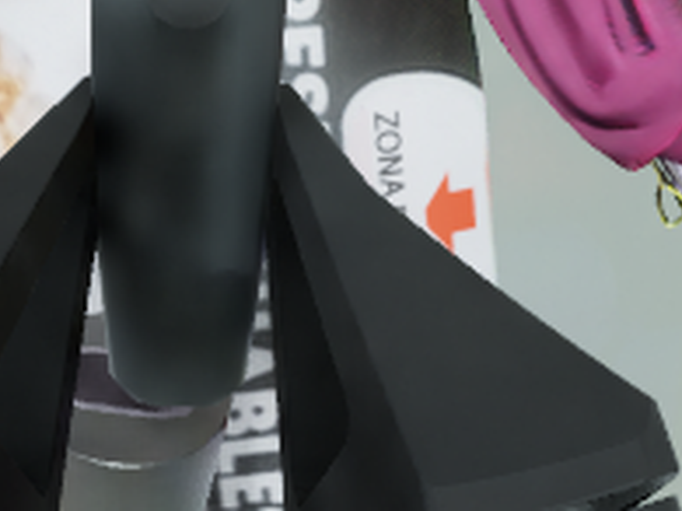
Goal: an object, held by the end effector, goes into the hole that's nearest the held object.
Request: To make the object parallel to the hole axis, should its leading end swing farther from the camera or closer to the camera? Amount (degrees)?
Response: 0°
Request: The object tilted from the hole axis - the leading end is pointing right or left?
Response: Right
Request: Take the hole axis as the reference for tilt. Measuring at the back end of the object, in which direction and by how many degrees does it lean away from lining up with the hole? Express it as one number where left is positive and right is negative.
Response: +5°
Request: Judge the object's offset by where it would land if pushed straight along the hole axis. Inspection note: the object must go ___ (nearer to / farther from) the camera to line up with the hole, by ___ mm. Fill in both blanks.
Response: Farther from, 10.4 mm
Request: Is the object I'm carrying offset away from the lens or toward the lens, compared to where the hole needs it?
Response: It's offset toward the lens.
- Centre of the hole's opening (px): (124, 381)
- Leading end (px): (177, 388)
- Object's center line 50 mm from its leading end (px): (183, 193)
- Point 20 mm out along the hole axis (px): (130, 323)
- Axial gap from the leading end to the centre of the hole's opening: 13.1 mm
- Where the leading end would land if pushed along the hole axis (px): (171, 424)
